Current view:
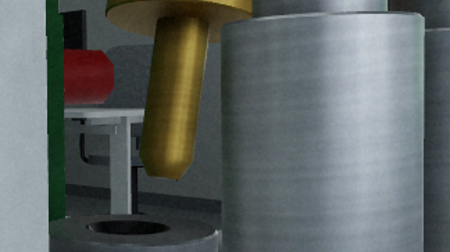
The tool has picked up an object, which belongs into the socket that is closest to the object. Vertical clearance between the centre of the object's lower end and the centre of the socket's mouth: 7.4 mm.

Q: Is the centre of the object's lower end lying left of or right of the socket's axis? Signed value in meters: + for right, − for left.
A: 0.005

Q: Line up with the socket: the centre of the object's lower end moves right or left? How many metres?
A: left, 0.005 m

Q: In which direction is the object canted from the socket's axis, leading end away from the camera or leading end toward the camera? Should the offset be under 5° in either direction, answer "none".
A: toward

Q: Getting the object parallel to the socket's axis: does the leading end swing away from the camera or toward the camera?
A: away

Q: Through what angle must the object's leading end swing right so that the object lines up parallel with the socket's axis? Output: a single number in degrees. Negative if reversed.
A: 8
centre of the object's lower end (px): x=163, y=178
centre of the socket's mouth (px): x=127, y=227
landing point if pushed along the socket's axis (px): x=163, y=227
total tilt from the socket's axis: 13°
